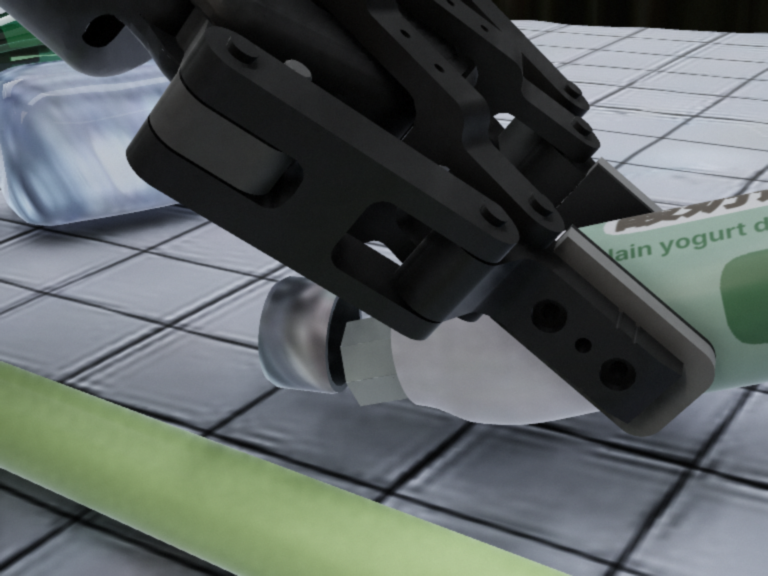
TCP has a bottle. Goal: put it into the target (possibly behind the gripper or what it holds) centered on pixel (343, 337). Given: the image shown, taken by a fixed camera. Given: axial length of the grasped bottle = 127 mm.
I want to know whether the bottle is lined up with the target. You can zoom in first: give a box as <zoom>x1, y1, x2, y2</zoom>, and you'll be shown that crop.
<zoom>310, 240, 540, 470</zoom>
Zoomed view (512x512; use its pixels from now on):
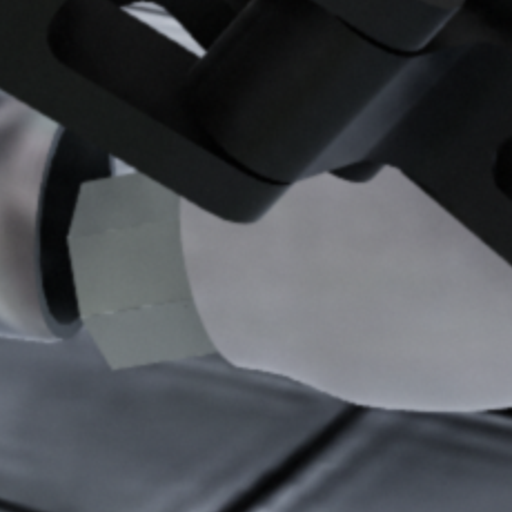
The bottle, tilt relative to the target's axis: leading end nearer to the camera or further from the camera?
Further
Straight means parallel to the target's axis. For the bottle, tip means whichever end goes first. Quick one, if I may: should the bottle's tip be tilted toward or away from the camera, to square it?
Toward
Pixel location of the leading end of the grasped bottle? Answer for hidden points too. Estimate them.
(111, 274)
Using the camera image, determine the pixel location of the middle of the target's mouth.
(75, 217)
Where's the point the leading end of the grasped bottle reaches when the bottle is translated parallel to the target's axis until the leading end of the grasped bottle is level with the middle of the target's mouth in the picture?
(75, 271)
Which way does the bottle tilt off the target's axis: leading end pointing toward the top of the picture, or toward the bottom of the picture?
Down
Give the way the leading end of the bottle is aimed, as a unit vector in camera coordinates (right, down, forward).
[-0.91, 0.19, 0.36]
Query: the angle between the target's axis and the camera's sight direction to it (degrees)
72°
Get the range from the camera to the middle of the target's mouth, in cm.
25.6 cm
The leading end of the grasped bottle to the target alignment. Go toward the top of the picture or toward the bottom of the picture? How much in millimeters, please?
Up, 5.3 mm
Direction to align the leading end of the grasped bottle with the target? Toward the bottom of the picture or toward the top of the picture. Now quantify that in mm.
Up, 5.3 mm
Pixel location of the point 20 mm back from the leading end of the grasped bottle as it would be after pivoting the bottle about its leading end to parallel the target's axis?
(306, 295)
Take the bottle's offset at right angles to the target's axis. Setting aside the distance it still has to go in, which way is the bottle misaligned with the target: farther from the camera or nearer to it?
Farther
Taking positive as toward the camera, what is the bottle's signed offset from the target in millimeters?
-2.0 mm
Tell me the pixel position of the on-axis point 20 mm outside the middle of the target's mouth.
(269, 237)
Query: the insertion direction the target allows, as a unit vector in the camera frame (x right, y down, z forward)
[-0.96, -0.08, 0.27]
